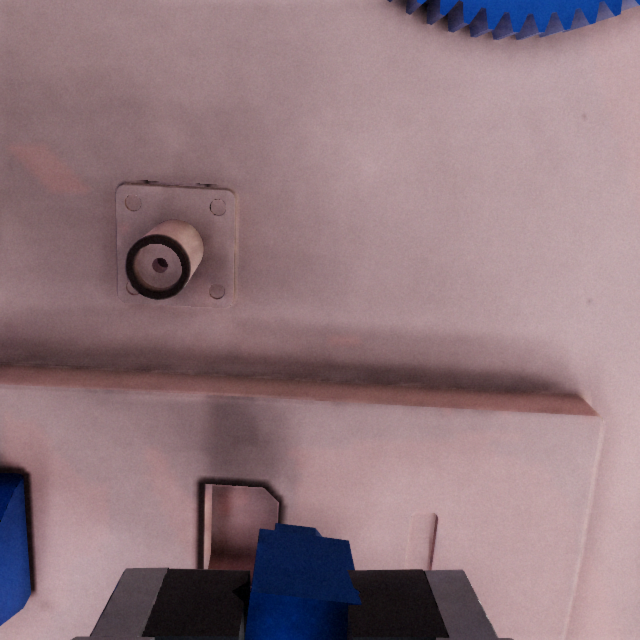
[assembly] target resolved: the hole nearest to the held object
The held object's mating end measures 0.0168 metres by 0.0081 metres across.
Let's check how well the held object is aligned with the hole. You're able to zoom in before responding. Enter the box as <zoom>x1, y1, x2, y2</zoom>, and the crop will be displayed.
<zoom>160, 340, 460, 640</zoom>
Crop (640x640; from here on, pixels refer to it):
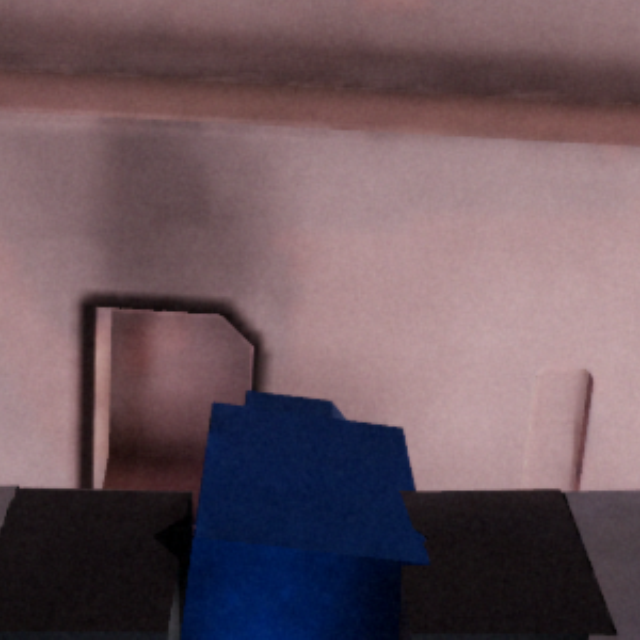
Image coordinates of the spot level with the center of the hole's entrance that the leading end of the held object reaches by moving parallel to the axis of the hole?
(289, 435)
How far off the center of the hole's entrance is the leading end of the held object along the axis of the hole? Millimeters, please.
9.3 mm
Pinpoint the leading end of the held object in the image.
(288, 515)
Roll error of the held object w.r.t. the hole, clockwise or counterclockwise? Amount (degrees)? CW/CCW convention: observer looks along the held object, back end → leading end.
Clockwise, 4.3 degrees
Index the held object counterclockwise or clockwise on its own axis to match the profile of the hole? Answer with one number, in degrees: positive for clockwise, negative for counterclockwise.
-4.3
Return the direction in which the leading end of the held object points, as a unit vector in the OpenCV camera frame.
[-0.03, -0.10, 0.99]
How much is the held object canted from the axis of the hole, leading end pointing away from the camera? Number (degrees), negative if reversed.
+10.2
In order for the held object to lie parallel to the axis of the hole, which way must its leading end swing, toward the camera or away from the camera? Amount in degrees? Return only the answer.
Toward, 10.2 degrees
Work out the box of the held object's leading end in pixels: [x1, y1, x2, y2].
[216, 391, 356, 633]
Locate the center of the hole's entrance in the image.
(170, 434)
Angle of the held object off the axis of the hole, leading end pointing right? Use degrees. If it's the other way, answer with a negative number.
+0.7
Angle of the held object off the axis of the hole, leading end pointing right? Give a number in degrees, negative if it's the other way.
+0.7
